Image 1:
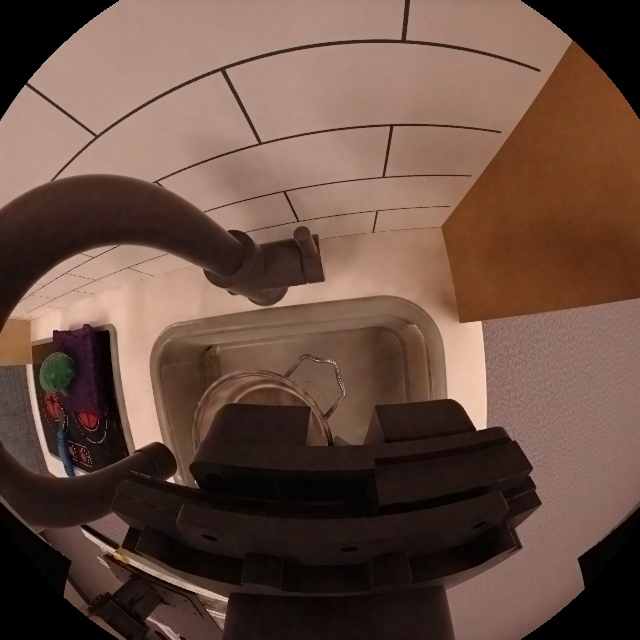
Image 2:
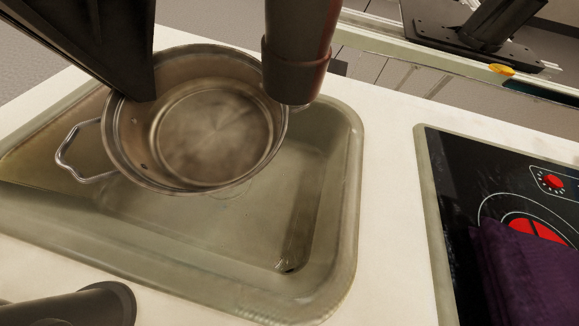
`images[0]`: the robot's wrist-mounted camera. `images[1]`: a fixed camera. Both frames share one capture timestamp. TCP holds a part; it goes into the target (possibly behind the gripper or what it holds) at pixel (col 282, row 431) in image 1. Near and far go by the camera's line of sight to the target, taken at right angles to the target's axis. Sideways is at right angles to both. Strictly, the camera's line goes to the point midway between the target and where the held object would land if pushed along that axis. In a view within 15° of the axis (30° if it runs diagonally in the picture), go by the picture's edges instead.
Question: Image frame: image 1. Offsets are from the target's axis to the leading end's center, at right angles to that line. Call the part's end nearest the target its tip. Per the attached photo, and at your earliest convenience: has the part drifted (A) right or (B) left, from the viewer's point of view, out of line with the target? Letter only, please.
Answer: B
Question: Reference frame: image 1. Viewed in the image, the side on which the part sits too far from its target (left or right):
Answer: Left
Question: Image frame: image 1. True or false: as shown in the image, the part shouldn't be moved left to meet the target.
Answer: True
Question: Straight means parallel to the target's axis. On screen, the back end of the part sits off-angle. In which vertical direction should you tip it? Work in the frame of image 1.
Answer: Down
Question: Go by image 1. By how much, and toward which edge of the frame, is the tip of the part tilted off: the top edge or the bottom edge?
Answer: 9° toward the bottom edge
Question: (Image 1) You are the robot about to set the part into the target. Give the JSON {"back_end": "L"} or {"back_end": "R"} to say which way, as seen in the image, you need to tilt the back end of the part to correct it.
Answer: {"back_end": "R"}
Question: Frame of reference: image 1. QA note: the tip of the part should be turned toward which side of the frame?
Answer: Left
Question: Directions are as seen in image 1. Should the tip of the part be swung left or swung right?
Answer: It should be swung left.
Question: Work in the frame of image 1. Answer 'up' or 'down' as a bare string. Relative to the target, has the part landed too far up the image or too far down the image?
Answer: down
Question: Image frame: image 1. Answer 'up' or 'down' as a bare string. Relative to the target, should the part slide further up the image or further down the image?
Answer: up
